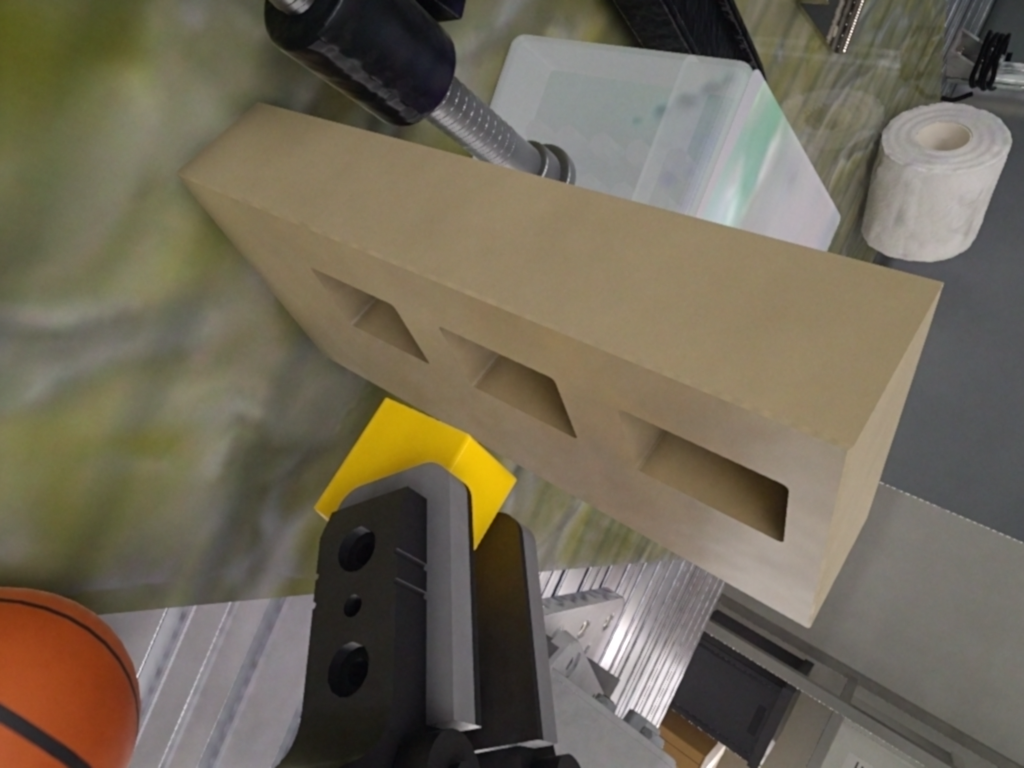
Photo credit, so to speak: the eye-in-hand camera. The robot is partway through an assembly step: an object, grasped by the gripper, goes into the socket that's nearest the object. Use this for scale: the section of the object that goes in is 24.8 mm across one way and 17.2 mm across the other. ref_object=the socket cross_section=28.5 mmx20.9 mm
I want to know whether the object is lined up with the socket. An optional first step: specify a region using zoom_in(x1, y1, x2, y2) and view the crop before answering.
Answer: zoom_in(390, 230, 680, 520)
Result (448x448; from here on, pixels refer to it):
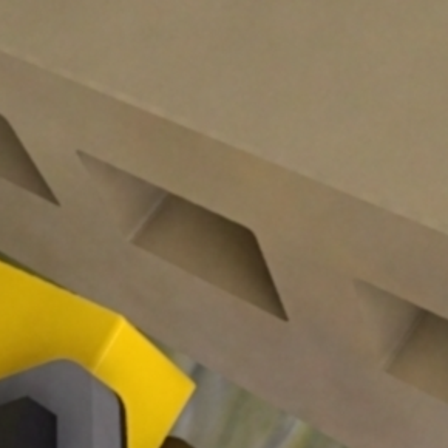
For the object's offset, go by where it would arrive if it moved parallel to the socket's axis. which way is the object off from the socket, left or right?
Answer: left
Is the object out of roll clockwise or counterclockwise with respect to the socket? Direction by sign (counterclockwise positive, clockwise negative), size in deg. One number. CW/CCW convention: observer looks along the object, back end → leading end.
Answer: 10
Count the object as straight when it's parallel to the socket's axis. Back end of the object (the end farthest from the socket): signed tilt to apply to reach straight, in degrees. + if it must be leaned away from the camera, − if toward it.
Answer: -4°
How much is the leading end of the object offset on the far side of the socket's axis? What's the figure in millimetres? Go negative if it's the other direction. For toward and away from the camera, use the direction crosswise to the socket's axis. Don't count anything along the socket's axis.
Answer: -0.7
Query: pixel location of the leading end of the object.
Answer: [93, 320]
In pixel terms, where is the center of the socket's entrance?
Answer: [182, 236]
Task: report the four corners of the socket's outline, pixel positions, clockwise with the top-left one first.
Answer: [73, 147], [253, 229], [290, 324], [126, 240]
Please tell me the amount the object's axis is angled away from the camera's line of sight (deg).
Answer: 82 deg
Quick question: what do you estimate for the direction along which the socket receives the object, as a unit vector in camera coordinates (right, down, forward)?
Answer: [0.59, -0.74, 0.33]
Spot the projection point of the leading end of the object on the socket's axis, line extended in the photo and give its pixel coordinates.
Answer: [105, 331]
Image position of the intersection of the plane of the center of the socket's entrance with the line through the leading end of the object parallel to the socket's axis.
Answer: [171, 224]
